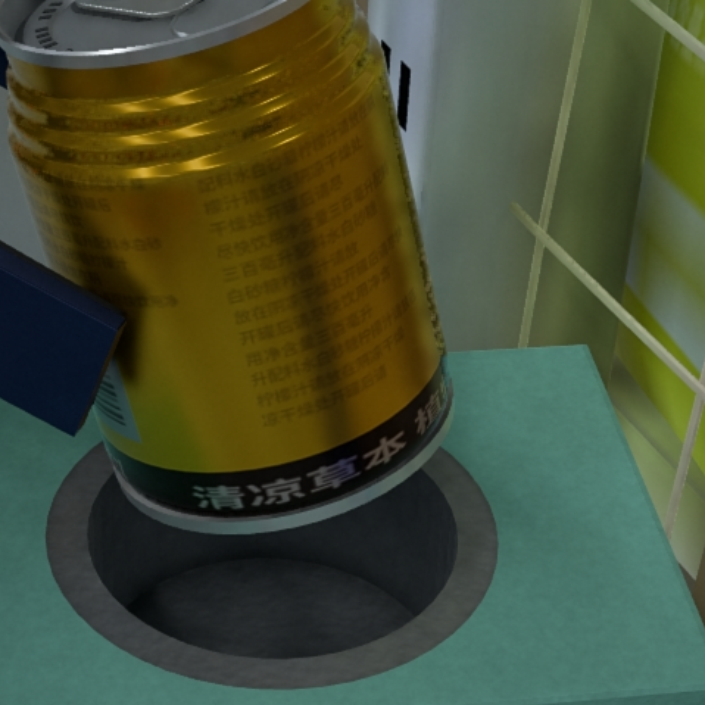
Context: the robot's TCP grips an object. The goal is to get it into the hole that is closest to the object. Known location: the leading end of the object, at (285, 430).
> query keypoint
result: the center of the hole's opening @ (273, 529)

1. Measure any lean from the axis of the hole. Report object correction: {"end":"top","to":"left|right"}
{"end":"top","to":"right"}

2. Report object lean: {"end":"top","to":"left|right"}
{"end":"top","to":"left"}

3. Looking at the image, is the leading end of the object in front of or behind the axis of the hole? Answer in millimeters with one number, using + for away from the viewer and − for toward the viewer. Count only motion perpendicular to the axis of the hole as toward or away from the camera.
9.2

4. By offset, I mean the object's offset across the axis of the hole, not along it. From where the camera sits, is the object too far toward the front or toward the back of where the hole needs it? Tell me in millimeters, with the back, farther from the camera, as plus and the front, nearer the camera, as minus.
+9.2 mm

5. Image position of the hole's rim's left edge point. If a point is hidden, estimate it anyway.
(87, 523)

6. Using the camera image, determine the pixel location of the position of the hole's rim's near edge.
(268, 658)

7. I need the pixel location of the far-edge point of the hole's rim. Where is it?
(278, 416)

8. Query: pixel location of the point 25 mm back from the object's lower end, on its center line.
(254, 316)

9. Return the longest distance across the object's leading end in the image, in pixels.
346

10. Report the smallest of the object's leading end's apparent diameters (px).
181

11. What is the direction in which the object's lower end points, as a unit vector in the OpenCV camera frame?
[0.19, 0.81, 0.55]

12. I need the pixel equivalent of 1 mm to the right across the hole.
5.3

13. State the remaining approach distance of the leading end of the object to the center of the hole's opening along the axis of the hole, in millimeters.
16.9 mm

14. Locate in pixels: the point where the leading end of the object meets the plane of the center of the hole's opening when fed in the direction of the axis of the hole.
(282, 499)

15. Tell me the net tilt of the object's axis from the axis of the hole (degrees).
16
